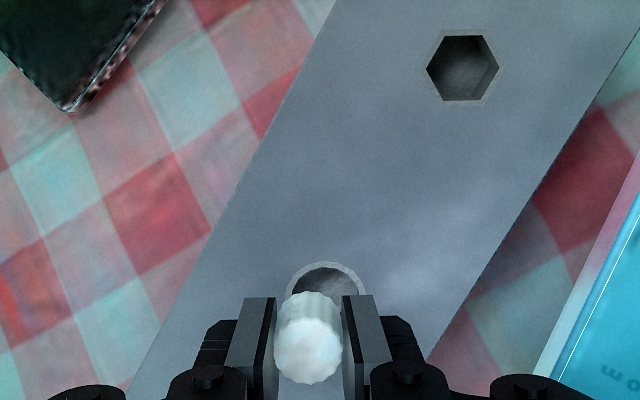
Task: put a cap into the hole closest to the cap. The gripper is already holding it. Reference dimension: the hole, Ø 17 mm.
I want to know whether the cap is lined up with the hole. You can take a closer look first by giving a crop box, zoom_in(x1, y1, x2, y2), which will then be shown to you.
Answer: zoom_in(250, 210, 430, 390)
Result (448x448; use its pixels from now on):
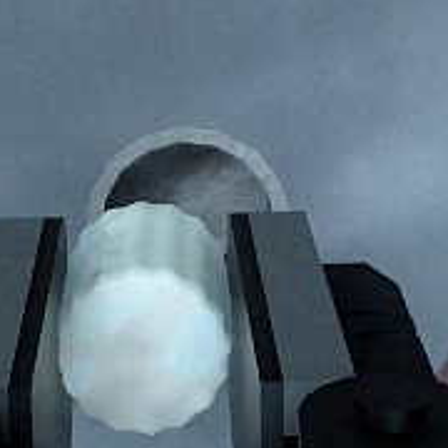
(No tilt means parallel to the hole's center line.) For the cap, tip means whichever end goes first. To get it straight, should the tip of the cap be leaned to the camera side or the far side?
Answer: Lean it 4° to the camera side.
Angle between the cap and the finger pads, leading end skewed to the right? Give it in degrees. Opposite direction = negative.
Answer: 1
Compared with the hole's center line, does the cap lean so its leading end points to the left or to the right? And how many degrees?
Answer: 0°
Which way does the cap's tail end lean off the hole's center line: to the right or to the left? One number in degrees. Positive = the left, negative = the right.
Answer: 0
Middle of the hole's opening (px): (188, 223)
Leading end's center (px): (147, 278)
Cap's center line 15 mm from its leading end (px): (144, 338)
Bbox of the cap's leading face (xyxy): [65, 199, 229, 356]
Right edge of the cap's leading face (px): (229, 281)
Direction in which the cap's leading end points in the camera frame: [0.00, -0.16, 0.99]
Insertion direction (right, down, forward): [0.01, -0.24, 0.97]
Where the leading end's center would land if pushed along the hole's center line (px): (151, 220)
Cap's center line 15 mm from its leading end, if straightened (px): (142, 350)
